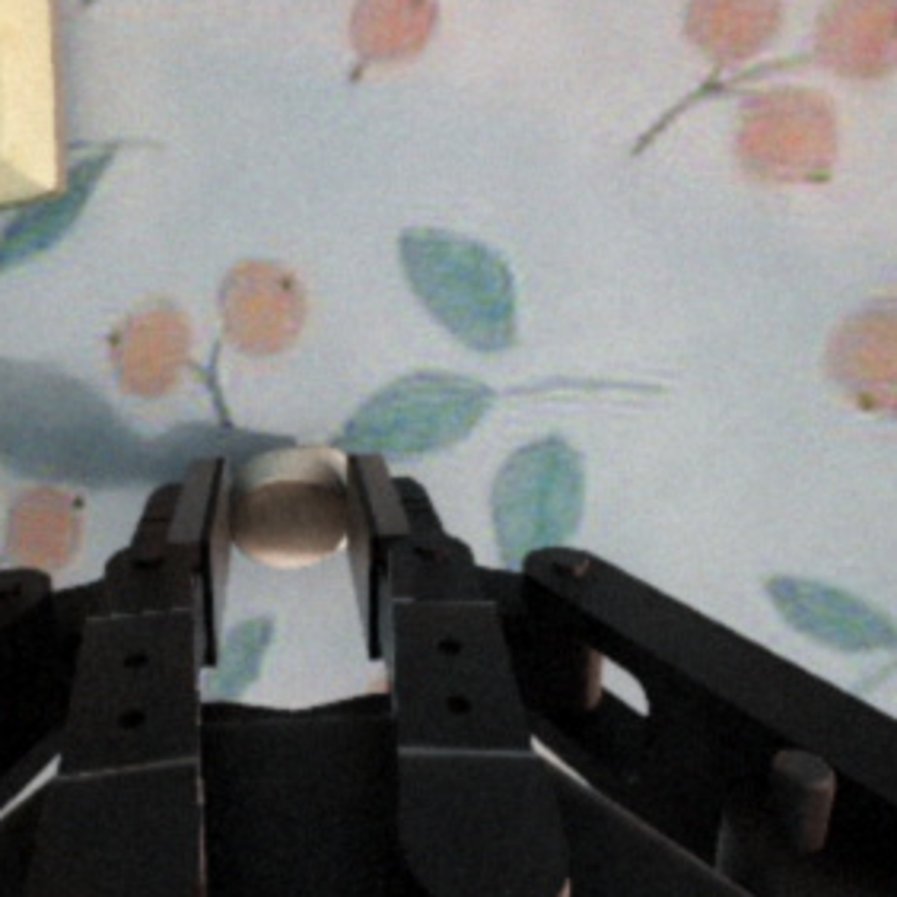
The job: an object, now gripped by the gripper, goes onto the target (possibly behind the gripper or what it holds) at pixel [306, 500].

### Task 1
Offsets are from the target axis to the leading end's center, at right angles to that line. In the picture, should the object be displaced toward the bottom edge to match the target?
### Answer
Yes
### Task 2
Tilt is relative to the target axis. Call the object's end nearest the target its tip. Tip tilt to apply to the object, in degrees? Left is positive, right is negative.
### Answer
-12°
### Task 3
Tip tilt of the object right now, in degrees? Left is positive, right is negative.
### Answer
+12°
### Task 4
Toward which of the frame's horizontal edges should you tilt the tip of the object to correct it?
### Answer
Toward the bottom edge
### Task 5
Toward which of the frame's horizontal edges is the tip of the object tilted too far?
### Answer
Toward the top edge
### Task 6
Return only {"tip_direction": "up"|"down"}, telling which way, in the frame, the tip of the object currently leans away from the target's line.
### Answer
{"tip_direction": "up"}
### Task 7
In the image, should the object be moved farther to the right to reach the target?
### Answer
Yes
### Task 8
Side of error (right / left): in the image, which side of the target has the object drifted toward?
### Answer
Left
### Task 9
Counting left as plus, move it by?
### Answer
-1.6 mm
